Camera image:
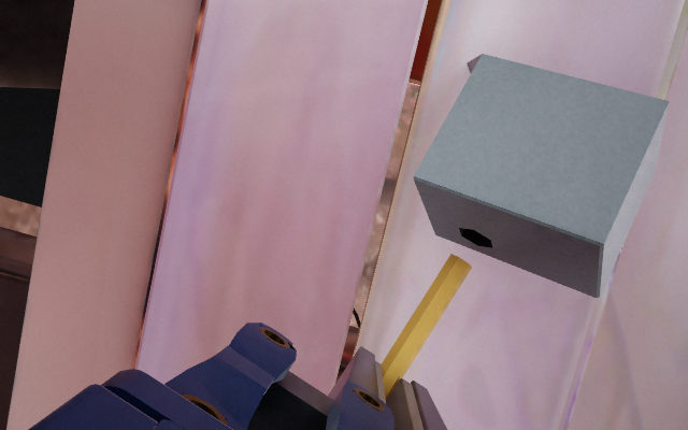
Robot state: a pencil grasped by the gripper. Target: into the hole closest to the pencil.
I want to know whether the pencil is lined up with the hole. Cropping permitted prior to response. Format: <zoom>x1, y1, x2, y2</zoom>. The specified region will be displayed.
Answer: <zoom>370, 160, 550, 340</zoom>
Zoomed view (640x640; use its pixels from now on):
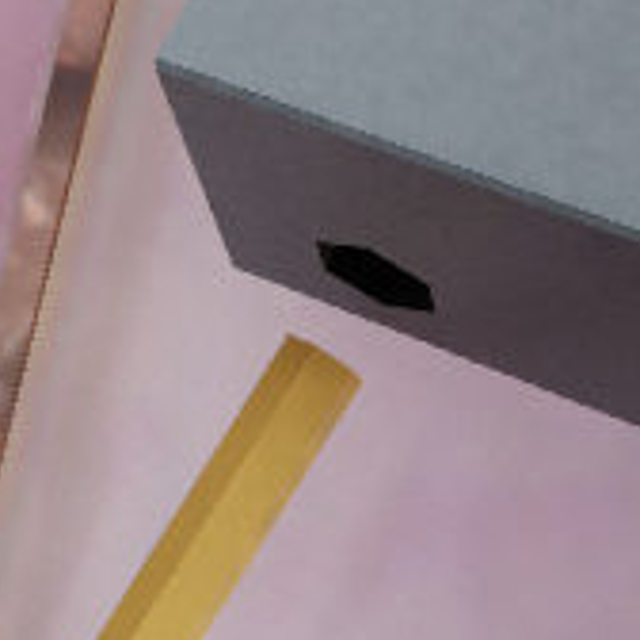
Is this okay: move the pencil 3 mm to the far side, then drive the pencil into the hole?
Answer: Not yet. That move goes the wrong way. Tilt the pencil's rear end 4.7 degrees right and 10.7 degrees to the near side, pivoting on its leading end. Move the pencil 3 mm to the near side. Then slide it straight in.
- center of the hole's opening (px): (375, 277)
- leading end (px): (325, 357)
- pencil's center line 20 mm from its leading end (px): (176, 595)
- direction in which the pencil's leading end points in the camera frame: [0.54, -0.84, 0.08]
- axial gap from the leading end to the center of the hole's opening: 6 mm
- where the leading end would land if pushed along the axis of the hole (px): (363, 285)
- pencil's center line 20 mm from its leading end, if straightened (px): (199, 603)
